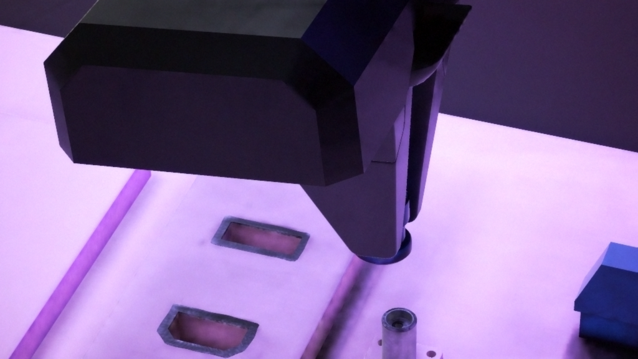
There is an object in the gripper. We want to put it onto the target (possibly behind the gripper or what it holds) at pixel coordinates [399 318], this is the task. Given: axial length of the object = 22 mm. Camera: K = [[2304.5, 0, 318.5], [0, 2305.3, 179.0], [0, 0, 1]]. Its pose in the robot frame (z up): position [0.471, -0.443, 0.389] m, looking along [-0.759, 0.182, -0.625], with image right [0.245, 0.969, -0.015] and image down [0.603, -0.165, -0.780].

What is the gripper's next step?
Tilt the object's rear end 5° nearer to the camera, pivoting on its lower end. Move the object 4.0 mm to the right and 6.4 mm nearer to the camera. Then push it straight on.

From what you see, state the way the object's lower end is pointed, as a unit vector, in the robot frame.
[0.10, -0.01, -1.00]

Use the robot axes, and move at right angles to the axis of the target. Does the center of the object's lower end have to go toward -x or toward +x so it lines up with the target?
+x

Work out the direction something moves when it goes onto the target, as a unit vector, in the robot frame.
[0.00, 0.00, -1.00]

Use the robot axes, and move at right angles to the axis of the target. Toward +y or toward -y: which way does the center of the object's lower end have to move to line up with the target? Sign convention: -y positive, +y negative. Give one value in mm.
-2.1

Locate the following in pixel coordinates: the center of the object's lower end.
x=382, y=249

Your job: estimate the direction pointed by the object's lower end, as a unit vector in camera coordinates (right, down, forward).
[0.03, 0.84, 0.55]

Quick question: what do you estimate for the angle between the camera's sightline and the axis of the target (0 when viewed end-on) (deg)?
48

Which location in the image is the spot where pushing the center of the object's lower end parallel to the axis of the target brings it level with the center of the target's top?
x=382, y=300
